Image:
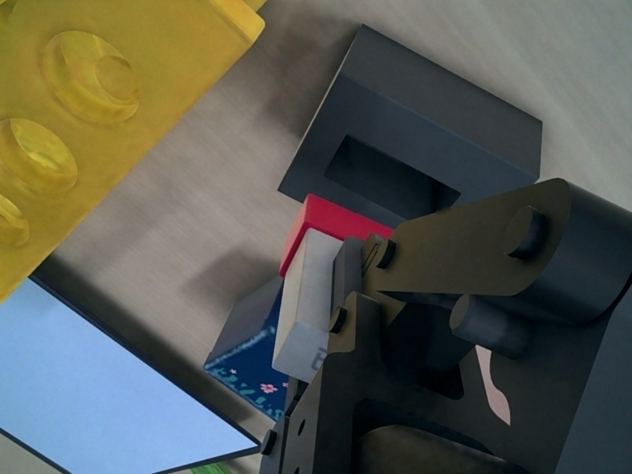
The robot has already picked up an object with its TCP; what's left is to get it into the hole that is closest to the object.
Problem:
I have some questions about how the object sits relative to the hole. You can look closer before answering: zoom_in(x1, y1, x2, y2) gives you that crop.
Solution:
zoom_in(260, 30, 580, 350)
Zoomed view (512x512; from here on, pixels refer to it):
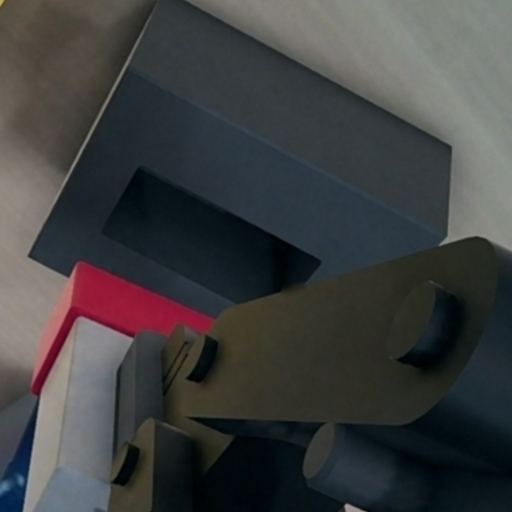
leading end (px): (153, 341)

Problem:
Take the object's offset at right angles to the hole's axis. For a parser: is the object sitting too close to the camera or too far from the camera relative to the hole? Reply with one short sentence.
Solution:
It is too far from the camera.
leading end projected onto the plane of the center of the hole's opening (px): (182, 251)
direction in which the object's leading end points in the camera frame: [0.04, -0.41, 0.91]

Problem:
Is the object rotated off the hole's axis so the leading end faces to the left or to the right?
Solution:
left

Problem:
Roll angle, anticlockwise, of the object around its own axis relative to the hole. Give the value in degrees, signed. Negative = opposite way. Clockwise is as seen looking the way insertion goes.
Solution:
2

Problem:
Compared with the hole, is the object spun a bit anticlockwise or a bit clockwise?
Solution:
anticlockwise
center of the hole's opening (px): (208, 246)

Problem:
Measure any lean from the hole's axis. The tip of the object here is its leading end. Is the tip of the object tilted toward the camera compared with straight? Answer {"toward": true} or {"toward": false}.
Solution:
{"toward": false}

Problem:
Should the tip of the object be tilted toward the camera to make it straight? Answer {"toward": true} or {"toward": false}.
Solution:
{"toward": true}
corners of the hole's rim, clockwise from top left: (139, 164), (323, 261), (272, 322), (99, 232)
